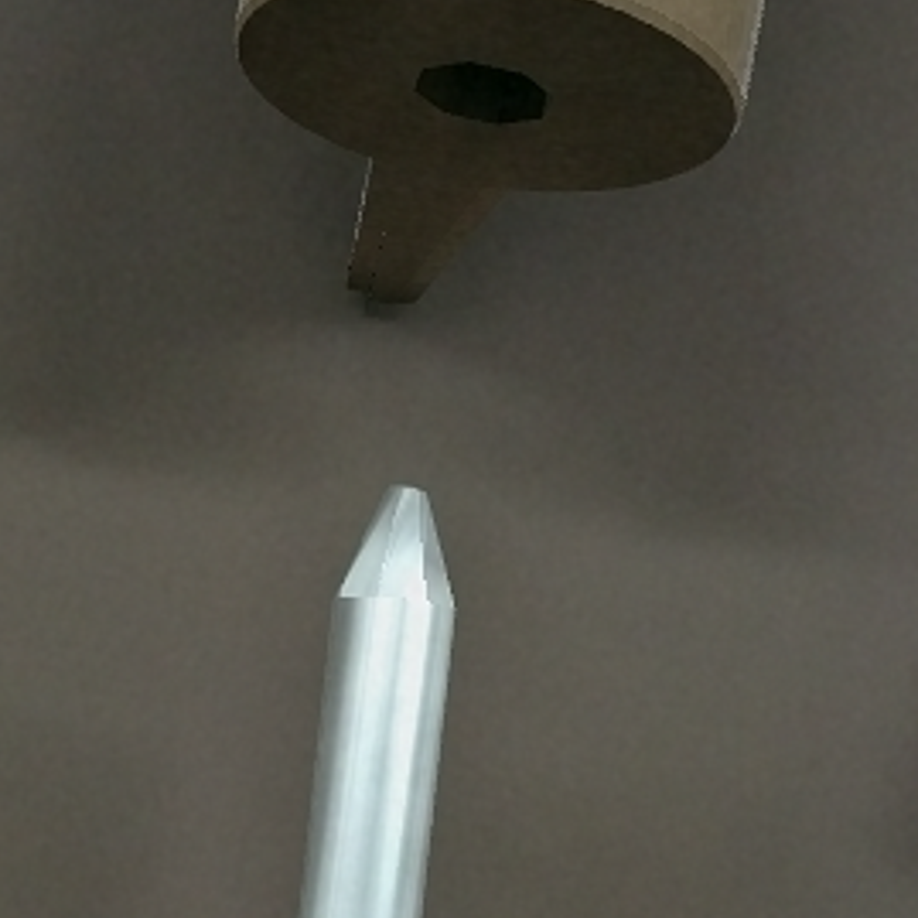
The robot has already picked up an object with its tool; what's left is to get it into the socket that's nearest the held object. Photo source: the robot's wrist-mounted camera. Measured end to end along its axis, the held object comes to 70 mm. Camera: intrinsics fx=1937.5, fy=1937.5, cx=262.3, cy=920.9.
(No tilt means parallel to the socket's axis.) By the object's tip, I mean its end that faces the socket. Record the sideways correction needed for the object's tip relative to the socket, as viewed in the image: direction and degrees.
Right, 4°
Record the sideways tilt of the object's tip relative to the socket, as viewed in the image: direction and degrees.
Left, 4°
